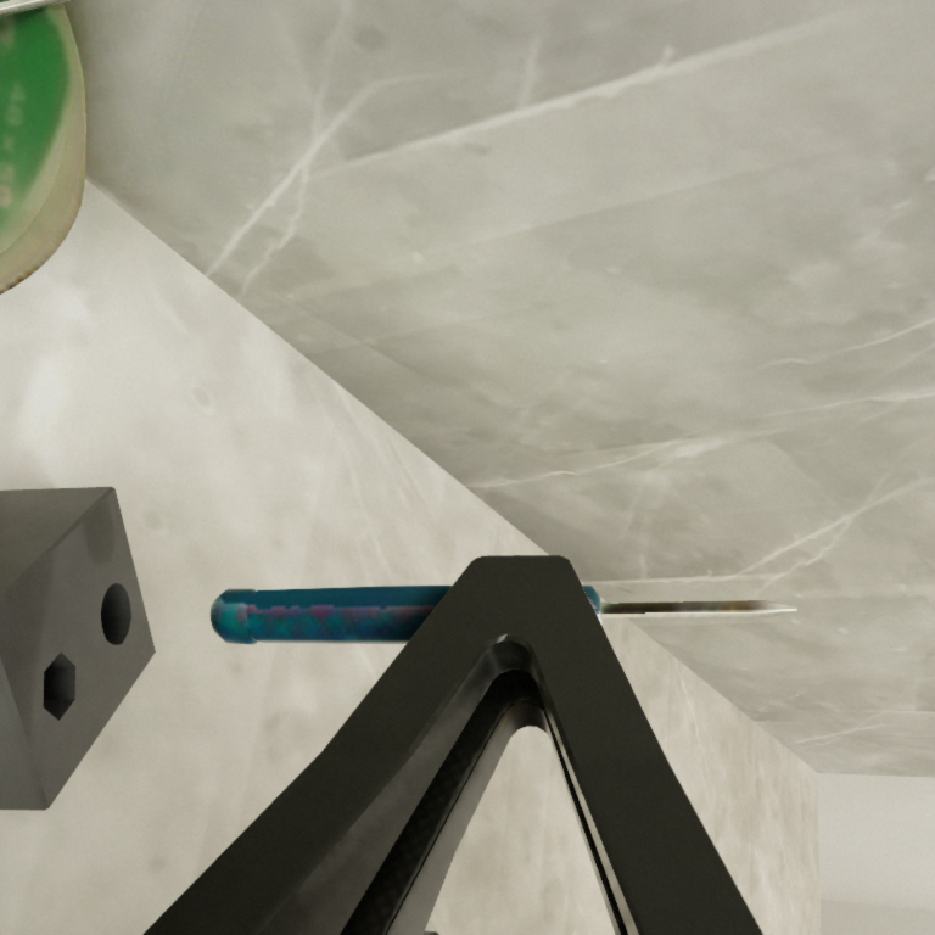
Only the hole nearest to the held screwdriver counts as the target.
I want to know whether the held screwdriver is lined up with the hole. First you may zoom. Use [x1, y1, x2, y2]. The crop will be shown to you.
[50, 410, 520, 880]
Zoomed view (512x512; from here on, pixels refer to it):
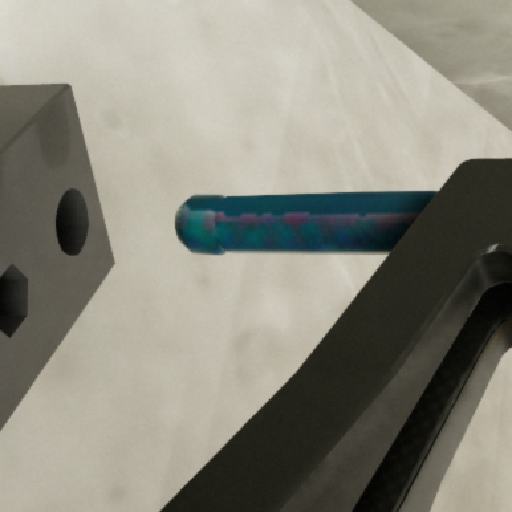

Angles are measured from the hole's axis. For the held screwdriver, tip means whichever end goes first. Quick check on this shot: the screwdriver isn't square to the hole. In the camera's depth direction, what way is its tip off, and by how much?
Away from the camera, 4°

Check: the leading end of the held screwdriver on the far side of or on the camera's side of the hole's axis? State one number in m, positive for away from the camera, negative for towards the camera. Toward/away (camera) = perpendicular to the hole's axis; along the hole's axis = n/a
0.000
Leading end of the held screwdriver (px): (181, 224)
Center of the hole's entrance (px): (72, 222)
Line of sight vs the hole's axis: 63 degrees
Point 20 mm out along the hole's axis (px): (215, 220)
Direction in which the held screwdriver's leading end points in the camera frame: [-0.98, 0.04, 0.20]
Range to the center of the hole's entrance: 15.6 cm
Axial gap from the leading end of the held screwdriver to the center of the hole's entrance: 0.015 m
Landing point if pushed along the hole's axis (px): (71, 225)
